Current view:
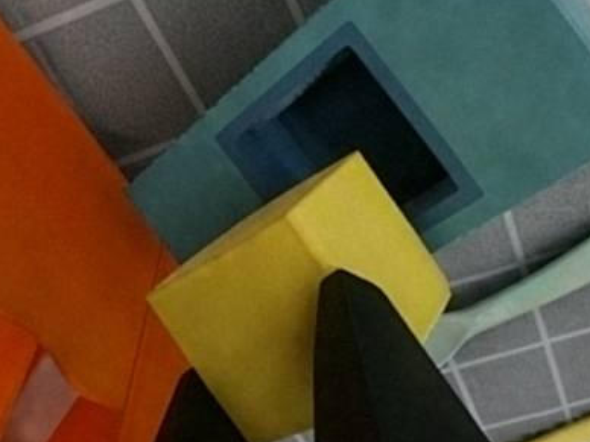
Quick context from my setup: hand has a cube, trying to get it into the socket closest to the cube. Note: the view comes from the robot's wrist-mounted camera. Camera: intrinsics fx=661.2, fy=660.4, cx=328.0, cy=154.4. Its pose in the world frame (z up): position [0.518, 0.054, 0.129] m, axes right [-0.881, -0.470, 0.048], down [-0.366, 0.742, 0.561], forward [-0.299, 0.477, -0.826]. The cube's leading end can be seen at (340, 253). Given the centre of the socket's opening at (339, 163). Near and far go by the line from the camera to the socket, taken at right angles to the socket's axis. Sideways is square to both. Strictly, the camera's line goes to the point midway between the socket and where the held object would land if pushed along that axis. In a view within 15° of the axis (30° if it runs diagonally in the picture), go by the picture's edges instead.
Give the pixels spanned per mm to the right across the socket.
4.8
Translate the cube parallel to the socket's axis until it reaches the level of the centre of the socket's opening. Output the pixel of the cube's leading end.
(348, 244)
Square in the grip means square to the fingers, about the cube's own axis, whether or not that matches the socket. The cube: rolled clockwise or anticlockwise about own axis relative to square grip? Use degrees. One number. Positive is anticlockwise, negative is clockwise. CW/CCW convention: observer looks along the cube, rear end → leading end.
-6
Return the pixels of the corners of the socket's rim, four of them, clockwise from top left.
(232, 141), (348, 42), (461, 189), (330, 270)
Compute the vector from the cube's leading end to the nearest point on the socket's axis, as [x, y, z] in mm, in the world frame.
[9.9, -14.5, -5.5]
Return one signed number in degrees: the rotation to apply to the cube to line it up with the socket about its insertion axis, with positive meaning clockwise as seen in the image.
-4
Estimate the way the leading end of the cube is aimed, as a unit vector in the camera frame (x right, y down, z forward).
[0.37, -0.32, 0.87]
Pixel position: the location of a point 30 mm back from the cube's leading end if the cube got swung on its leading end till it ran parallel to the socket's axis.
(275, 331)
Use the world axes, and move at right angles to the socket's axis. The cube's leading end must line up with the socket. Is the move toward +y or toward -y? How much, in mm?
-y, 15 mm
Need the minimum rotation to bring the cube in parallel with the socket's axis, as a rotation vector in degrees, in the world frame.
[0, 1, 0]
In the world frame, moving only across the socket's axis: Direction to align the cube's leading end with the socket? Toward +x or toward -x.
+x
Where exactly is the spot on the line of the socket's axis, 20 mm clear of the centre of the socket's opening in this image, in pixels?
(298, 199)
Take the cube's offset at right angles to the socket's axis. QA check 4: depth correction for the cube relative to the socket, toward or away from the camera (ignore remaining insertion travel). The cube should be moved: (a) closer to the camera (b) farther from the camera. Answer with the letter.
a
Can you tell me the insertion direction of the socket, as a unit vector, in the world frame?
[-0.49, 0.00, -0.87]
